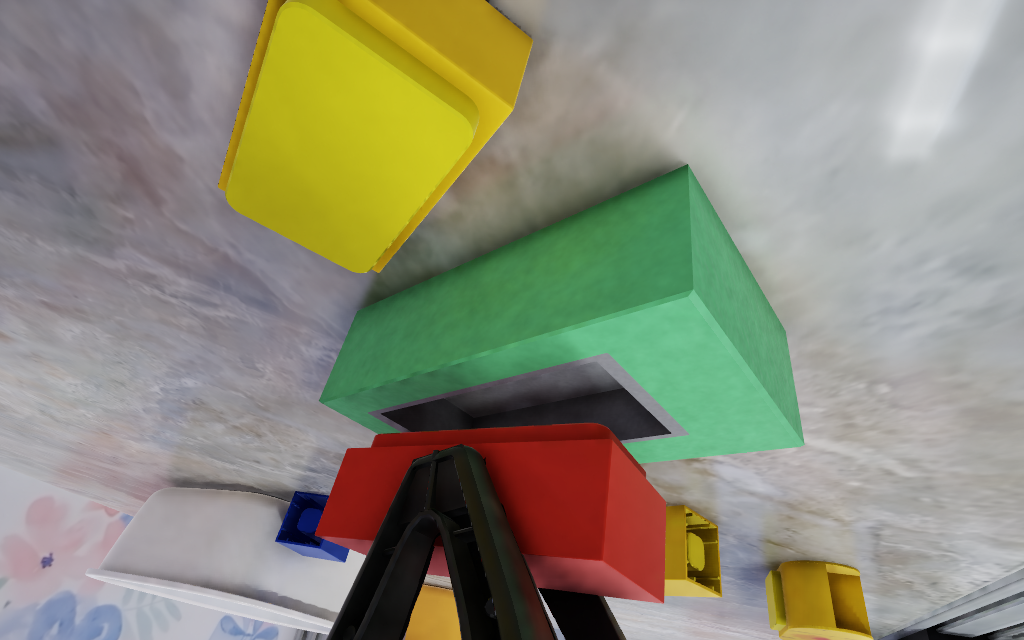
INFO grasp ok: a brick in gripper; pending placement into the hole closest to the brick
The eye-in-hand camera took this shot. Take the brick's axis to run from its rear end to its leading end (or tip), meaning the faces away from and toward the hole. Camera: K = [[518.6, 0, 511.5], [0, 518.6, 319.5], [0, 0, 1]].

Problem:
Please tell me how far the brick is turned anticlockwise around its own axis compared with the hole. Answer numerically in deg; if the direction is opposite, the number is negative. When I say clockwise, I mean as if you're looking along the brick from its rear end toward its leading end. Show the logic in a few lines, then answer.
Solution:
Across its leading end, its midline runs from (404, 455) to (629, 450)
Matched to the hole, that would run from (416, 462) to (619, 440)
So it's rolled about 9° clockwise
=> -9
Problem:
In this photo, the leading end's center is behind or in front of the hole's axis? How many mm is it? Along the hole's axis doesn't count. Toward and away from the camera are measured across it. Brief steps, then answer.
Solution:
Leading end at (503, 453), hole at (515, 422)
Gap along the axis ≈ 9.7 mm
Pushed straight in, it lands at (510, 414)
Its miss has a component of 7.4 px toward the viewer
Scale that way ≈ 1.77 px/mm
Offset = 7.4 / 1.77 = 4.2 mm
=> In front, 4.2 mm
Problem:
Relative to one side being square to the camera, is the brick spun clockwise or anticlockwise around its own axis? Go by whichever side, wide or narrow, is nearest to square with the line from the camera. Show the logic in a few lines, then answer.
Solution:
Across its leading end, its midline runs from (404, 455) to (629, 450)
Square to the camera, that would run from (376, 426) to (632, 480)
So it's rolled about 34° anticlockwise
=> Anticlockwise
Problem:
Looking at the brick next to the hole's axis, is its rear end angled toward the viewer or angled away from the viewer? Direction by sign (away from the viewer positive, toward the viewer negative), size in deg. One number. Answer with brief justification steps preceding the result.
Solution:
Leading end at (503, 453)
10 mm back along its center line: (494, 498)
If it were straight, that would be at (494, 497)
The difference has a component of 0.3 px away from the viewer
At about 1.38 px/mm, that's 0.3 / 1.38 = 0.2 mm
Its rear end leans asin(0.2 / 10) = 1° that way, so its leading end points toward the viewer
=> 1
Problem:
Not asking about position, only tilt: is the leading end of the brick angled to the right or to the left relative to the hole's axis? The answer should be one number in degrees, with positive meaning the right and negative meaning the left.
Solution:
1
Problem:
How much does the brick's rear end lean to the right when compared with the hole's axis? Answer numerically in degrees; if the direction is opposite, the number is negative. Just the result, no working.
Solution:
-1
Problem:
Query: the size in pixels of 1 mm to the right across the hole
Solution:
4.1
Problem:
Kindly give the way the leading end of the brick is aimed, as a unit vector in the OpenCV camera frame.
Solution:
[0.18, -0.81, 0.56]
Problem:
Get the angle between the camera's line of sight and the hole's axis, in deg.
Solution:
66°
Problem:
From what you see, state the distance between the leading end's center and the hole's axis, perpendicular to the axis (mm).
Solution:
4.5 mm
